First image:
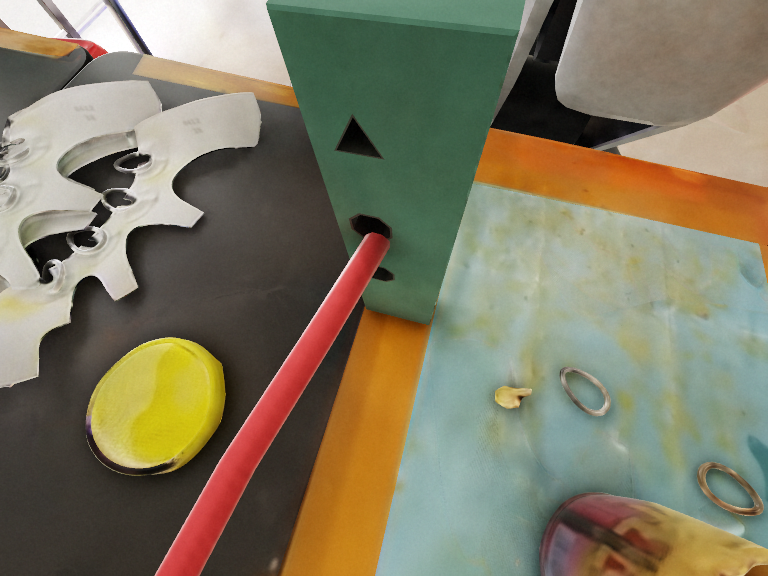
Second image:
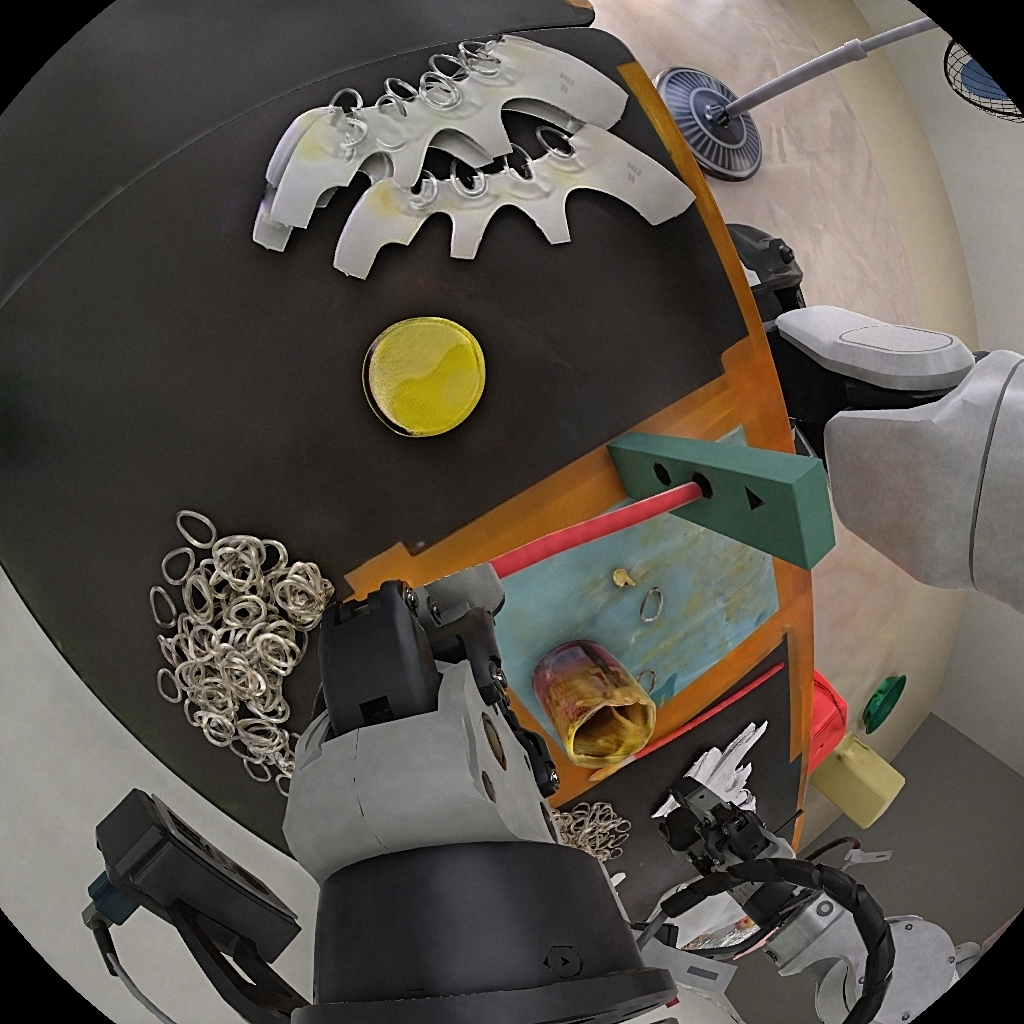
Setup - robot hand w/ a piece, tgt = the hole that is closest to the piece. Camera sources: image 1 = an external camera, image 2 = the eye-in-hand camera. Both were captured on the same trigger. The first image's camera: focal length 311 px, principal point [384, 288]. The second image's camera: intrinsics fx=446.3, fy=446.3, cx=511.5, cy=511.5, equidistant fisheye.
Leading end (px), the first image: [378, 240]
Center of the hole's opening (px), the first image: [371, 228]
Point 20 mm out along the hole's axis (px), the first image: [352, 282]
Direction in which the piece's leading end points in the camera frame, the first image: [0.41, -0.84, 0.35]
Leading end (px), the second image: [696, 489]
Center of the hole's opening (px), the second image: [702, 485]
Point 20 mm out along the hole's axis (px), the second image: [670, 506]
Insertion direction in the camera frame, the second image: [0.86, -0.50, 0.11]
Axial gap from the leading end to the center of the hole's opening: 0.001 m
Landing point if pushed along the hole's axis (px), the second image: [698, 488]
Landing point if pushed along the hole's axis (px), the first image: [379, 237]
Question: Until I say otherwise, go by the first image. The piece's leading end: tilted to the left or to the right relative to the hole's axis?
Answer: Right
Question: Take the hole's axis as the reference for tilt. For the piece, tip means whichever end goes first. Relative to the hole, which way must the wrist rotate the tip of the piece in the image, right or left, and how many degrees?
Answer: Left, 8 degrees
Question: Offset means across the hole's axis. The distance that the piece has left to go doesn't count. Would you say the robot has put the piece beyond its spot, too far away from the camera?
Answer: Yes
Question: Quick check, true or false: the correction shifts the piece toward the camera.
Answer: True
